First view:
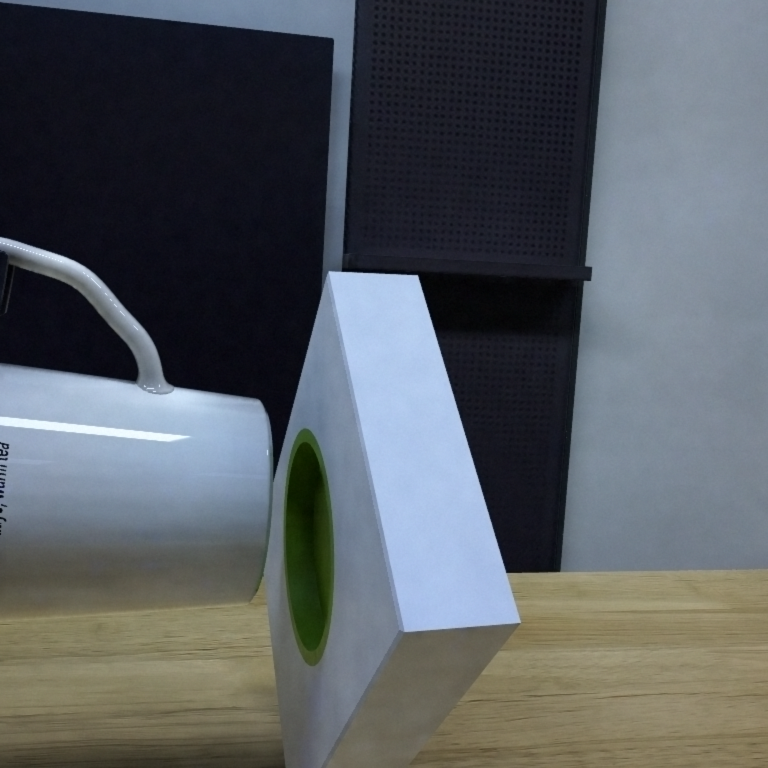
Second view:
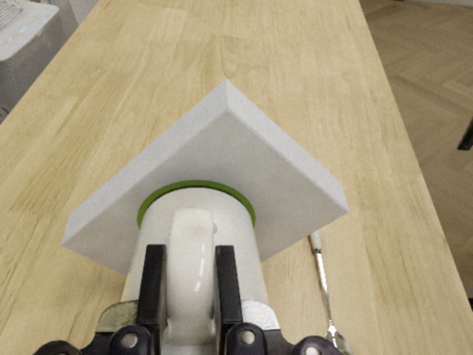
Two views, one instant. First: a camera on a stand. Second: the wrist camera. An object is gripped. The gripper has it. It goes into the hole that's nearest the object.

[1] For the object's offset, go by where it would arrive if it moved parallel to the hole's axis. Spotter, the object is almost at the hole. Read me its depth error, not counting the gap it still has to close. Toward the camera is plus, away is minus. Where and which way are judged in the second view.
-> +16 mm

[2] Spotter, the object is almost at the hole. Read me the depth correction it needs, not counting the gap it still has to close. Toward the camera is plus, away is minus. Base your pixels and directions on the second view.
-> -16 mm

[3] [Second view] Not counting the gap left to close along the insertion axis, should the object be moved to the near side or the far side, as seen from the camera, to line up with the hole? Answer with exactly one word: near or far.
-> far

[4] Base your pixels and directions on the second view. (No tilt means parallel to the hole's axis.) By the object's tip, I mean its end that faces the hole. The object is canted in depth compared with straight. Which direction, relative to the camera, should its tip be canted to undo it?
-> Toward the camera

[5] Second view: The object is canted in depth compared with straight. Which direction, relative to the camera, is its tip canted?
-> Away from the camera

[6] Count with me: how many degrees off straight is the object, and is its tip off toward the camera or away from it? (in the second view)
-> 4 degrees, away from the camera.
